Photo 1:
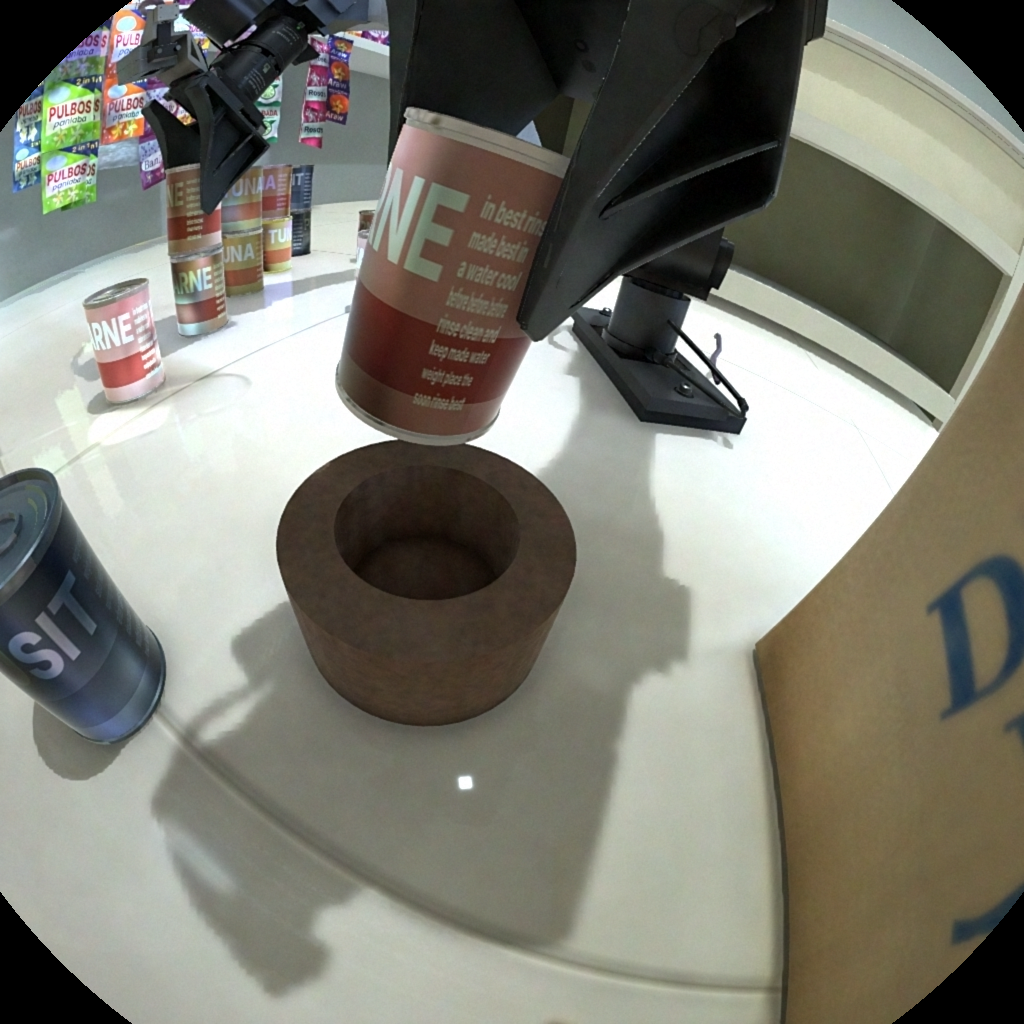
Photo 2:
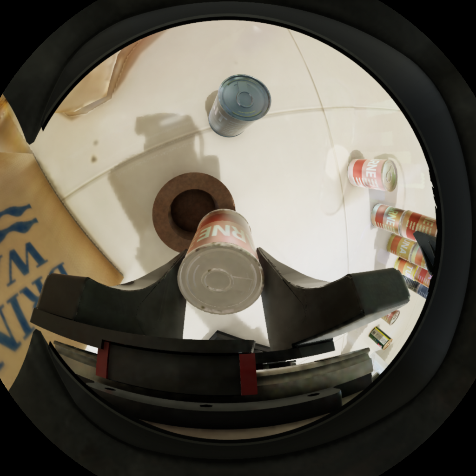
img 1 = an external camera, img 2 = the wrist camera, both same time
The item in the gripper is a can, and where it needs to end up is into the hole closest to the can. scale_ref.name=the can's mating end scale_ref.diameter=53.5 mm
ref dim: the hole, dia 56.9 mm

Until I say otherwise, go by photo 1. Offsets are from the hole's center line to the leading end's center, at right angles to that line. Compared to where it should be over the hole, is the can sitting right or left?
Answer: left
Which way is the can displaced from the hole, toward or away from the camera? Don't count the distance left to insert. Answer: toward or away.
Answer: away
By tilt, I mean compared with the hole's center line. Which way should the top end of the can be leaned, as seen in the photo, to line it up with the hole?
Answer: Left
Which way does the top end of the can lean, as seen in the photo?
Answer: Right
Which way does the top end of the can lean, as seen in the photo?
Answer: Right
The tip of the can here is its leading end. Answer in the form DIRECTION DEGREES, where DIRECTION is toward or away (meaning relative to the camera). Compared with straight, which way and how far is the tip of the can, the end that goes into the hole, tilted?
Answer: away 7
